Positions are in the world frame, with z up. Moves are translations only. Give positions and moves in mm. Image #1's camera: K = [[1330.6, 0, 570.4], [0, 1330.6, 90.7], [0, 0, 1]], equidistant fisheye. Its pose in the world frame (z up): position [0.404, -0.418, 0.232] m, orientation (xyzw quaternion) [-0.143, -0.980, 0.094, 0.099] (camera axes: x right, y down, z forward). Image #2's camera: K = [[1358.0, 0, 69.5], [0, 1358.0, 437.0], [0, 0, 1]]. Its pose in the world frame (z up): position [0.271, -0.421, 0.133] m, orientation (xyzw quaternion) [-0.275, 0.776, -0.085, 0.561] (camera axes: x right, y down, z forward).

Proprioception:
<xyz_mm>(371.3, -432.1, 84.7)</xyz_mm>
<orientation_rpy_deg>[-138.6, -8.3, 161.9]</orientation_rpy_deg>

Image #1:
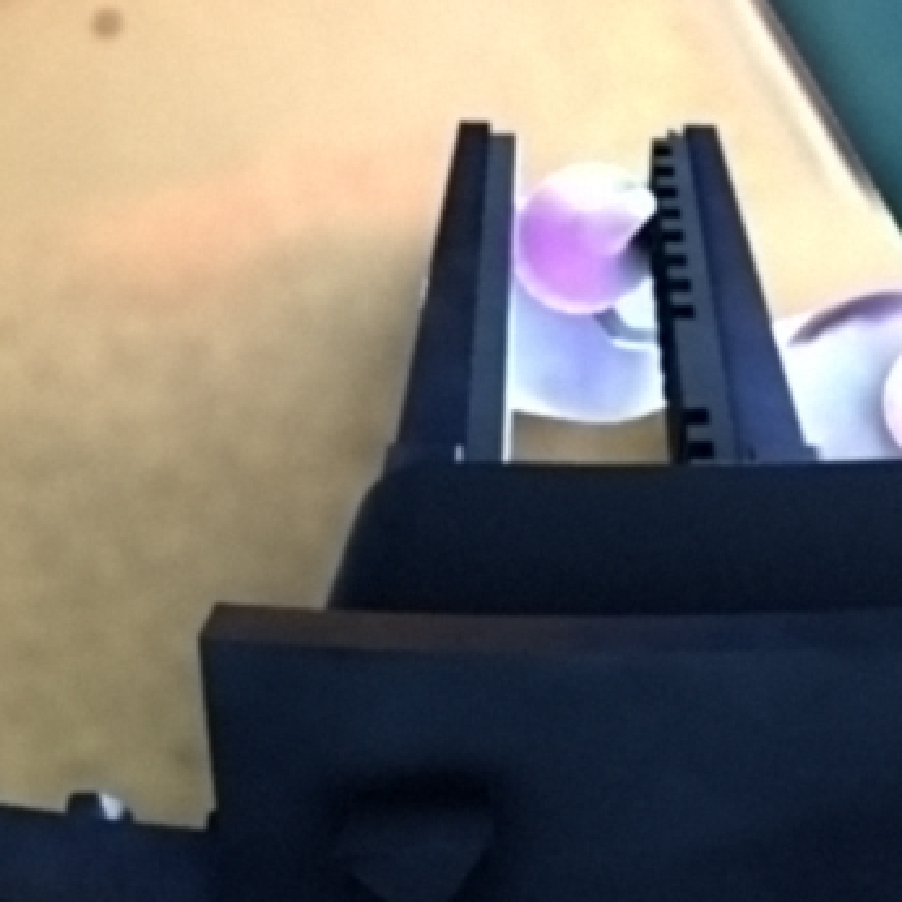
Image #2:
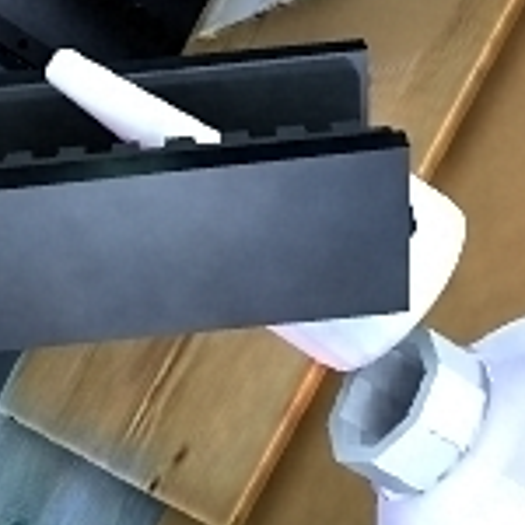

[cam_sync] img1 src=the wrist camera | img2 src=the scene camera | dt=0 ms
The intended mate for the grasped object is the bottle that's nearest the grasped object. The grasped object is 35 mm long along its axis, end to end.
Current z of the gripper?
84.7 mm

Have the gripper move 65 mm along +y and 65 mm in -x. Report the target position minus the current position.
(-65.0, 65.0, 0.0)

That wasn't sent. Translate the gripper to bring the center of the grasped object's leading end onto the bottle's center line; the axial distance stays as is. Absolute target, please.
(364.7, -424.3, 84.7)

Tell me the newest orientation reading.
[-138.6, -8.3, 161.9]
